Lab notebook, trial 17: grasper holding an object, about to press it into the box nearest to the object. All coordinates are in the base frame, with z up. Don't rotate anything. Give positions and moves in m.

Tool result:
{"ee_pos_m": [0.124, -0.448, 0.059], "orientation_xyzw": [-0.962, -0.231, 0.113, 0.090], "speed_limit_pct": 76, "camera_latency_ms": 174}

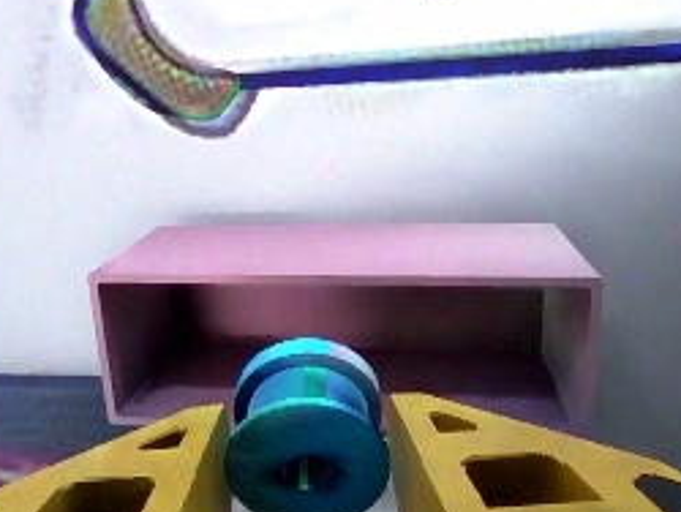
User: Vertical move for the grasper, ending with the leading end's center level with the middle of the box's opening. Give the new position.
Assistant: [0.124, -0.448, 0.044]
